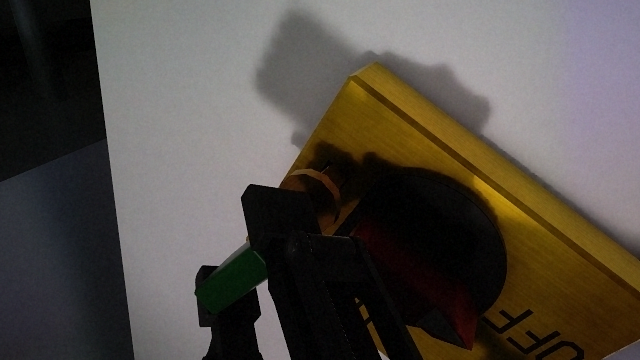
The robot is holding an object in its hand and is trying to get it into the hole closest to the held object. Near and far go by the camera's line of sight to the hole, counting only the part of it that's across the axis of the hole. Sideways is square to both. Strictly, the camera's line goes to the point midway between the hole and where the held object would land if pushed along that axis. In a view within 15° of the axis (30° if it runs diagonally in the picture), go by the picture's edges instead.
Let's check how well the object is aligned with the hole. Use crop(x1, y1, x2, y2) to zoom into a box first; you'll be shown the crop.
crop(290, 140, 390, 240)
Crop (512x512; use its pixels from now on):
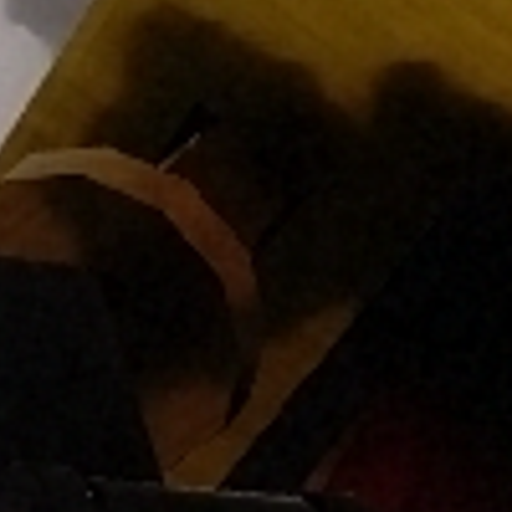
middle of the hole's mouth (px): (218, 193)
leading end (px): (228, 176)
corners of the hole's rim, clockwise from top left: (199, 109), (301, 190), (236, 275), (138, 196)
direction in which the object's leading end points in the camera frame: [0.41, -0.41, 0.81]
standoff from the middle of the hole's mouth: 1.8 mm
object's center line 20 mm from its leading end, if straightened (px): (126, 284)
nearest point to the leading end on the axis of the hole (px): (210, 202)
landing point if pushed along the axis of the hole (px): (237, 167)
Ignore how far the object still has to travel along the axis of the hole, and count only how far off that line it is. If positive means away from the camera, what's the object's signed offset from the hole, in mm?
-3.2 mm
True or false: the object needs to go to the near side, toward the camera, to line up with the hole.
False
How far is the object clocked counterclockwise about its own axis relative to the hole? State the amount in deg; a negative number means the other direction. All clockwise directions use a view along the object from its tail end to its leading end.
-13
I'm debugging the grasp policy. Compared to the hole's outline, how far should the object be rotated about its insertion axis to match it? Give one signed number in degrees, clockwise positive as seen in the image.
-13°
